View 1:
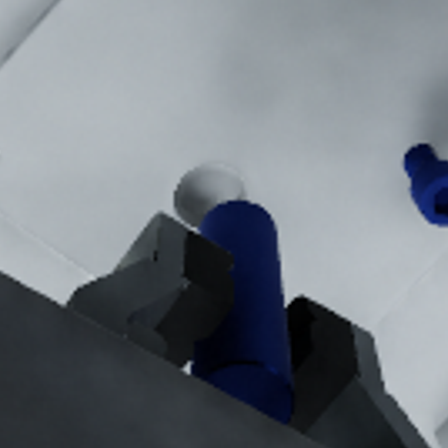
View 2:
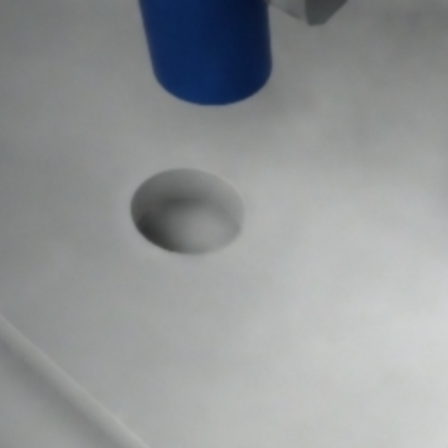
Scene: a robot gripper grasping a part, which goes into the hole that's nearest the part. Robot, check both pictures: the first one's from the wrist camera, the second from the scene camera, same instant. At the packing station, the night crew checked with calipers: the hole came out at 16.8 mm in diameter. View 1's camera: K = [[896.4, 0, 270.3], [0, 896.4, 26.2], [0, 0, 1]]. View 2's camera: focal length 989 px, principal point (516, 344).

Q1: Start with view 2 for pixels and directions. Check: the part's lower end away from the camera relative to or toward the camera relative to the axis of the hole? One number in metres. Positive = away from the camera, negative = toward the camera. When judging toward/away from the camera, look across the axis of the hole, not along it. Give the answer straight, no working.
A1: 0.005
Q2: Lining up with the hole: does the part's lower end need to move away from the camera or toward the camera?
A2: Toward
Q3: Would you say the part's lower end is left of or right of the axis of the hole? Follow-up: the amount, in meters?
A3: Right, 0.003 m
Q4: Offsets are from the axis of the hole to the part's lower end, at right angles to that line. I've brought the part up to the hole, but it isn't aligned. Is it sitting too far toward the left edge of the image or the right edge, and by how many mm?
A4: The right edge, 3 mm
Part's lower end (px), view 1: (237, 234)
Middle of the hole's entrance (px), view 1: (210, 198)
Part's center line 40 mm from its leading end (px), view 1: (241, 366)
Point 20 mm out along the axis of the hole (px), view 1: (220, 243)
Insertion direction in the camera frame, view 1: [-0.16, -0.29, 0.94]
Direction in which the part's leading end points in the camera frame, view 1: [-0.05, -0.30, 0.95]
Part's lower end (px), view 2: (213, 65)
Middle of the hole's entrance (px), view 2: (189, 209)
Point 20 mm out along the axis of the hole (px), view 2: (188, 118)
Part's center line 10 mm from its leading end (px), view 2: (205, 7)
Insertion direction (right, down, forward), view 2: [-0.27, 0.52, 0.81]
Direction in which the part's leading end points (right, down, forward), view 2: [-0.15, 0.51, 0.84]
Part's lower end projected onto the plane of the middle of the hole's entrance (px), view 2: (210, 186)
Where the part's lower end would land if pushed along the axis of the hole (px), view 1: (223, 177)
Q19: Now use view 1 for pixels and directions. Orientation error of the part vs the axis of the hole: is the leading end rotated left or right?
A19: Right
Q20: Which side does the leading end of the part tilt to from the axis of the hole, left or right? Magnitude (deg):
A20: Right, 6.6°
